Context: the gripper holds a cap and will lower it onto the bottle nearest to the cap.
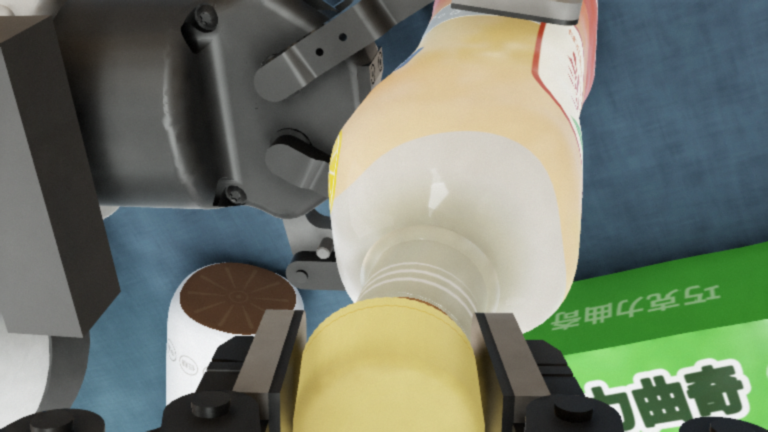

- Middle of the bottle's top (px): [408, 345]
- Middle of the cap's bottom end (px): [388, 372]
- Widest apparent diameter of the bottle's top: 132 px
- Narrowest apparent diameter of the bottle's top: 102 px
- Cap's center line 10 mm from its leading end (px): [388, 408]
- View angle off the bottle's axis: 40 deg
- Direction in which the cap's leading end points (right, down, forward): [0.00, -0.42, 0.91]
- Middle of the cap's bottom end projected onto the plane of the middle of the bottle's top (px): [408, 314]
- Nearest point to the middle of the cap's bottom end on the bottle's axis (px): [388, 405]

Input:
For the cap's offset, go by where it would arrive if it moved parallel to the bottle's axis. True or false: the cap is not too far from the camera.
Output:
True

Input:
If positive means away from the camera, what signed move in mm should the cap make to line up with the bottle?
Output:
+7 mm

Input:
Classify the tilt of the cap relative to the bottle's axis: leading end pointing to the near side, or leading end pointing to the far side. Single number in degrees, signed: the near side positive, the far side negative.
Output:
-8

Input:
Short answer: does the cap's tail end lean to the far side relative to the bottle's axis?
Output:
No

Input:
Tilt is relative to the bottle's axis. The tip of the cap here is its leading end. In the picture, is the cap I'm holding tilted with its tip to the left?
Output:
Yes
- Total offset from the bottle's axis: 7 mm
